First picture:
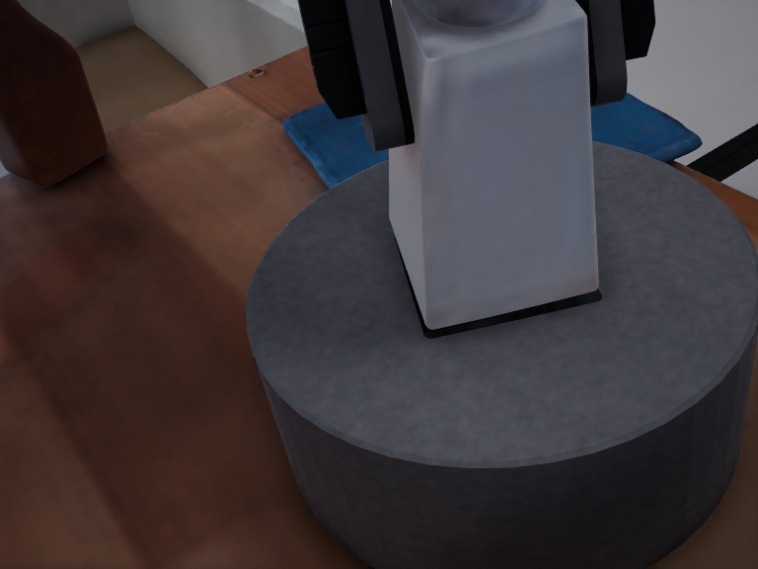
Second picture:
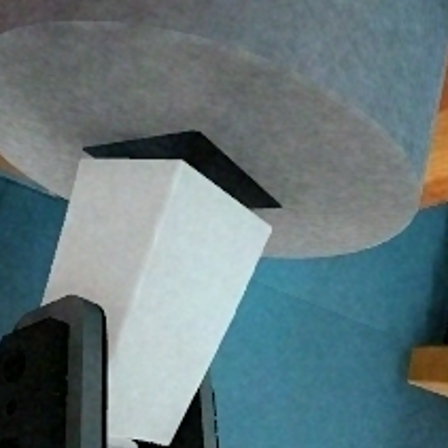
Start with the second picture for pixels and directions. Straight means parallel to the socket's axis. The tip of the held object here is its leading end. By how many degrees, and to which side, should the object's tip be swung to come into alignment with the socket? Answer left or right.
4 degrees, left
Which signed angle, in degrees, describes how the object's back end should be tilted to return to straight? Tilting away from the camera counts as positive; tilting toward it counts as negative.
-6°
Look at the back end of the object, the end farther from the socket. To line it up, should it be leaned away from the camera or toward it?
Toward it
